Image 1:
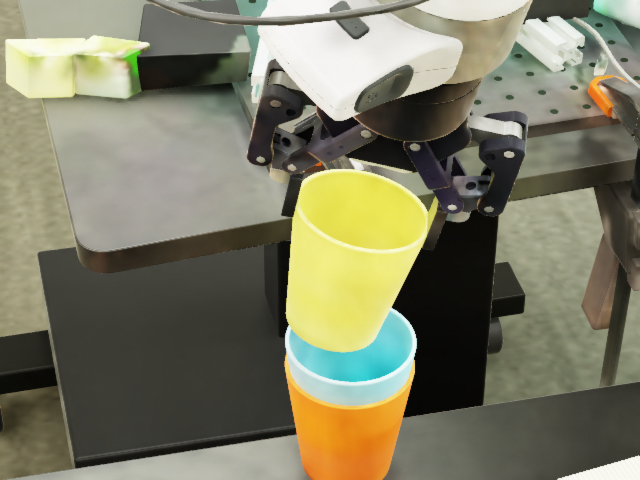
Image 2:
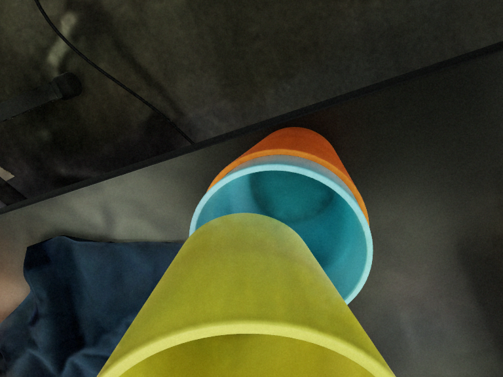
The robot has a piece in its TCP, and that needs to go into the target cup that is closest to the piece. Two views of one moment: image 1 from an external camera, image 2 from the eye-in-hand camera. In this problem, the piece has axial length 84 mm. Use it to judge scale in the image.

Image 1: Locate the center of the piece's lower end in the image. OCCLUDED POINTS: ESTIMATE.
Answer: (331, 322)
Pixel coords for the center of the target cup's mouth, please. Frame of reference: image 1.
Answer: (350, 339)
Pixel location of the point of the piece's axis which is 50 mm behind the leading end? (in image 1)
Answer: (349, 256)
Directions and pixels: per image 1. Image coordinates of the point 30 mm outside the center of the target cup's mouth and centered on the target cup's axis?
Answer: (352, 301)
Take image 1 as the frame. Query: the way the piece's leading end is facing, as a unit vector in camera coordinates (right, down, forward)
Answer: [-0.21, 0.79, 0.57]
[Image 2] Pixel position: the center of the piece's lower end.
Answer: (244, 275)
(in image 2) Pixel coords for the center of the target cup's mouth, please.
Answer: (277, 251)
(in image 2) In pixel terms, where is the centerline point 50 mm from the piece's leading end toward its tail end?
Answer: (245, 364)
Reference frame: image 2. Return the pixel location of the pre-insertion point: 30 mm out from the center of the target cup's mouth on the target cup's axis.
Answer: (268, 294)
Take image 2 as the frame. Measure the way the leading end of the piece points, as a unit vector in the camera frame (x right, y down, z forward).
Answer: [-0.02, -0.33, 0.94]
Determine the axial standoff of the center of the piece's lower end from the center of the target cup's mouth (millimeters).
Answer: 14.6 mm
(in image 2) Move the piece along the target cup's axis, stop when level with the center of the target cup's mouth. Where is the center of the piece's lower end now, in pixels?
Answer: (250, 256)
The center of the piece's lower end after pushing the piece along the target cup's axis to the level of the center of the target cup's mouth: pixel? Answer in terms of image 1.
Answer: (330, 341)
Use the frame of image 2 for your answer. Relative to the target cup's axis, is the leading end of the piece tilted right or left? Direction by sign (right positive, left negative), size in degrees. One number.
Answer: -10
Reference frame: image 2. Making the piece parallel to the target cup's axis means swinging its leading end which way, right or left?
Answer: Right
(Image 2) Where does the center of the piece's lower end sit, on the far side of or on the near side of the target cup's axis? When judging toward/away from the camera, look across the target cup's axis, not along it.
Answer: Far side
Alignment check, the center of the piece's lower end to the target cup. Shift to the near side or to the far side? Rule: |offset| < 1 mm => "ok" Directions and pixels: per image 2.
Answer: Near side
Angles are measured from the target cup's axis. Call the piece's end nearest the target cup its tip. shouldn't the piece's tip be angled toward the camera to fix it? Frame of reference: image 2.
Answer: yes
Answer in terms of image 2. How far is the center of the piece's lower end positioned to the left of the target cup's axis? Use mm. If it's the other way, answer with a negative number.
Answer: +10.5
